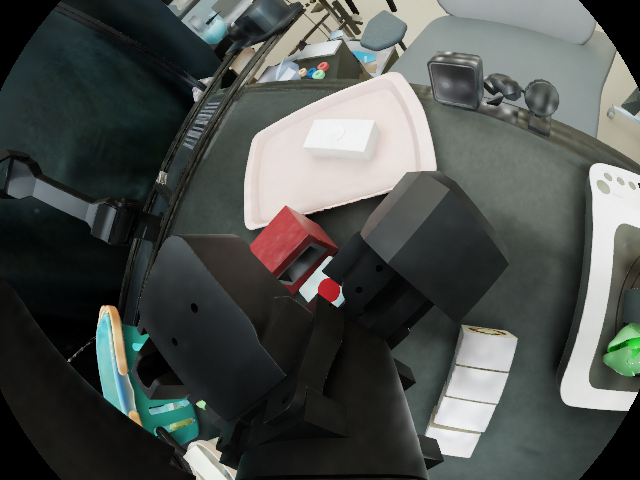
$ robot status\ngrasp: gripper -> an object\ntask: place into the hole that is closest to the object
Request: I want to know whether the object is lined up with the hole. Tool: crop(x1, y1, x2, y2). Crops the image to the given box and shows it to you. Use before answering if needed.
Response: crop(240, 220, 350, 330)
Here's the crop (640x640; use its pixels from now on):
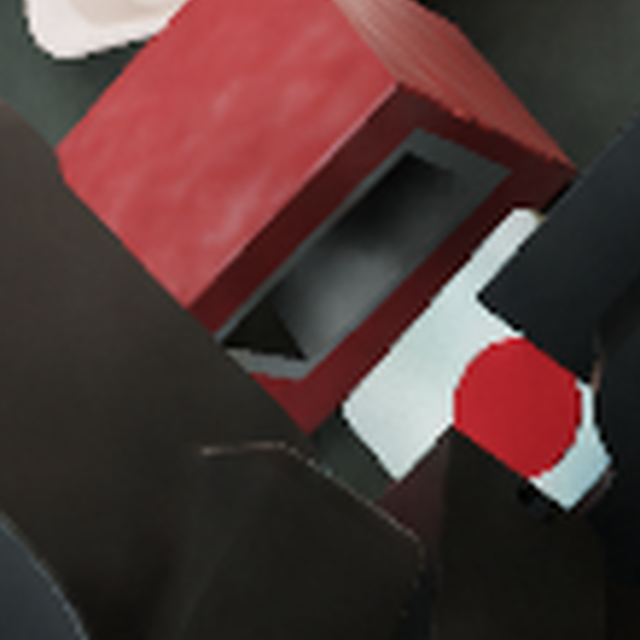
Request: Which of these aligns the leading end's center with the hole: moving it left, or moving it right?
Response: Left
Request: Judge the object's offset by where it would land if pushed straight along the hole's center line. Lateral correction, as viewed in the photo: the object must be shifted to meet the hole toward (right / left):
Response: Left
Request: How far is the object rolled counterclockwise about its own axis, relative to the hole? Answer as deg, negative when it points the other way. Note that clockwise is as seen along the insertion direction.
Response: 0
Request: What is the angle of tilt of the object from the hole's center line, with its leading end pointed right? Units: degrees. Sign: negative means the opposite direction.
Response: -5
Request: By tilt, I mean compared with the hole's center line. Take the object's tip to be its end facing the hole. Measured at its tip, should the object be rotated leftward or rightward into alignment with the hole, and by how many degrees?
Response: Rightward, 5°
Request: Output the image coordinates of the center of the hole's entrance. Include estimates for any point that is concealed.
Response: (353, 265)
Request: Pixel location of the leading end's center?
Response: (464, 315)
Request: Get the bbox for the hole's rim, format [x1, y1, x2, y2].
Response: [215, 151, 487, 362]
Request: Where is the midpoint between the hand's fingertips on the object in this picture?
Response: (532, 390)
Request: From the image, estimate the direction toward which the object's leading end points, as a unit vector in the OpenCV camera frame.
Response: [-0.62, -0.62, 0.48]
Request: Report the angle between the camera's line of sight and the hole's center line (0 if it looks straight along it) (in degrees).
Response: 62 degrees
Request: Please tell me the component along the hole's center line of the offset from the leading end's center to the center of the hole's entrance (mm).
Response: 16.8 mm
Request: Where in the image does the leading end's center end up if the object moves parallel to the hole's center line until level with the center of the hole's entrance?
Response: (400, 229)
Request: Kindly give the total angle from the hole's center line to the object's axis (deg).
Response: 5 degrees
